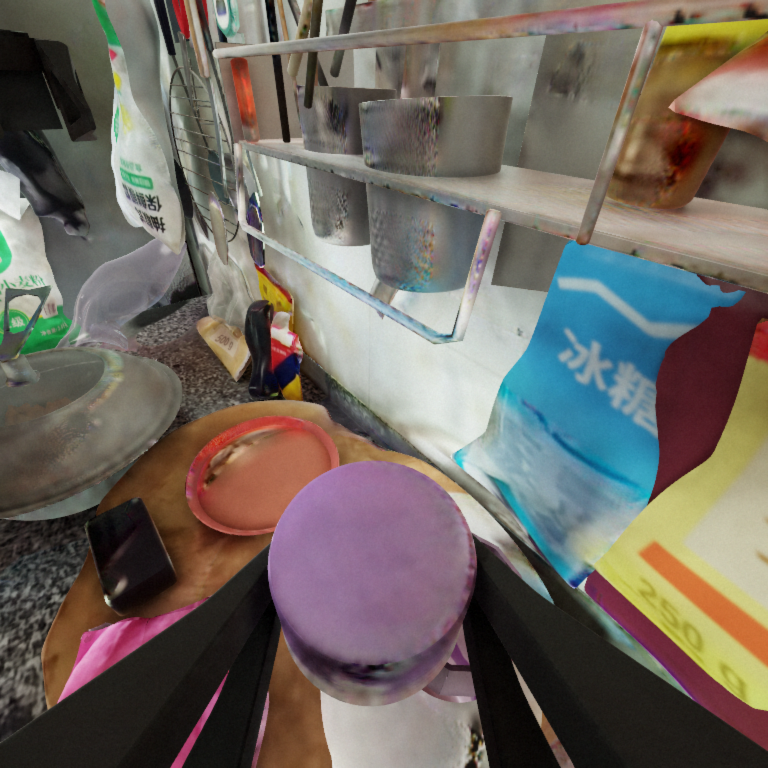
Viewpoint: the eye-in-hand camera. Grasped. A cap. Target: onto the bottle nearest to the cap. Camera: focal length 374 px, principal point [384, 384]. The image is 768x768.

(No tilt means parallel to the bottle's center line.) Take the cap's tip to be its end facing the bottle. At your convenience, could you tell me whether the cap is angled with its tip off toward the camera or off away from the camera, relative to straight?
Away

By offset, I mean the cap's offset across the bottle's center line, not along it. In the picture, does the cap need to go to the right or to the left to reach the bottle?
It needs to go to the right.

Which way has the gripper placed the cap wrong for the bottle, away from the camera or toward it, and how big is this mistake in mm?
Toward the camera, 14.0 mm.
